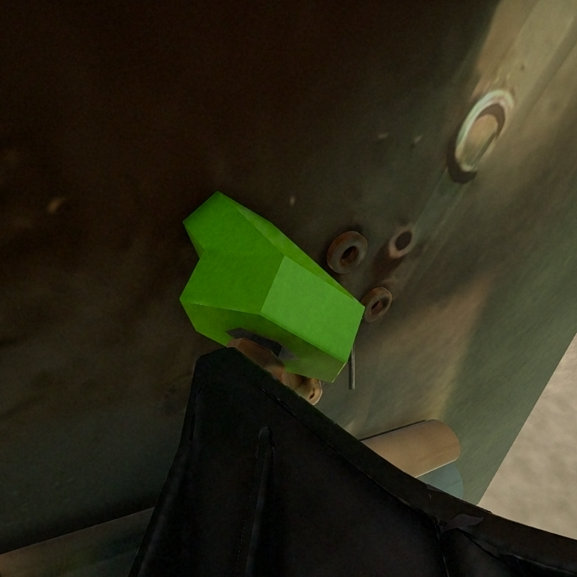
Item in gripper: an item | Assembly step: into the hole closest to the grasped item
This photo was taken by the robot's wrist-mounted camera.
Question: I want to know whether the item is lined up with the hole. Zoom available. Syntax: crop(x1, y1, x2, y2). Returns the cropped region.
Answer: crop(200, 270, 330, 400)
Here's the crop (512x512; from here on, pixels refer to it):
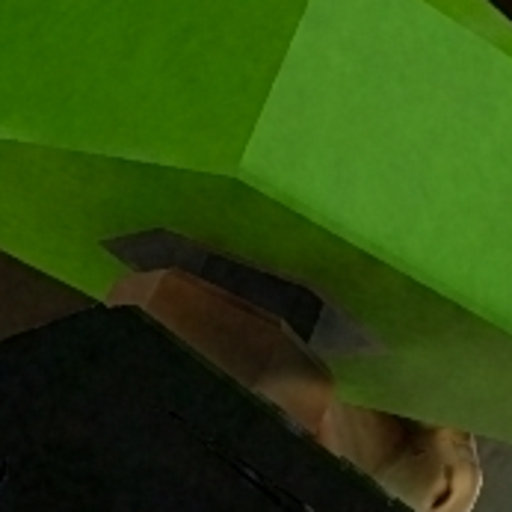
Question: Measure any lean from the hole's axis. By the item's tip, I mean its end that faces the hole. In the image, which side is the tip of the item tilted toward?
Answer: Right
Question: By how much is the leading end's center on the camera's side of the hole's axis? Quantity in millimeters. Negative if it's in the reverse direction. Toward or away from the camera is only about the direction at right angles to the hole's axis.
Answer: 2
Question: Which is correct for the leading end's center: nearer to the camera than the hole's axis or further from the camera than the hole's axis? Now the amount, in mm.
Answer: 2 mm nearer
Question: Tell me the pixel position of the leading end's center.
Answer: (232, 320)
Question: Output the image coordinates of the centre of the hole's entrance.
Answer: (244, 297)
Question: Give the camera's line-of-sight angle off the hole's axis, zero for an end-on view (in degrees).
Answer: 76.2
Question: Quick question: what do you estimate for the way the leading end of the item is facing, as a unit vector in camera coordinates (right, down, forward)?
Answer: [0.43, -0.82, 0.38]
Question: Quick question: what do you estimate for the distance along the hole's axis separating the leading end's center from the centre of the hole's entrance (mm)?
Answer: 2
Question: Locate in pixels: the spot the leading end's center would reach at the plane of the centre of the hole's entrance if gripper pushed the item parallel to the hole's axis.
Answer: (244, 291)
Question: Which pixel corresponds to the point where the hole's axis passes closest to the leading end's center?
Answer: (232, 326)
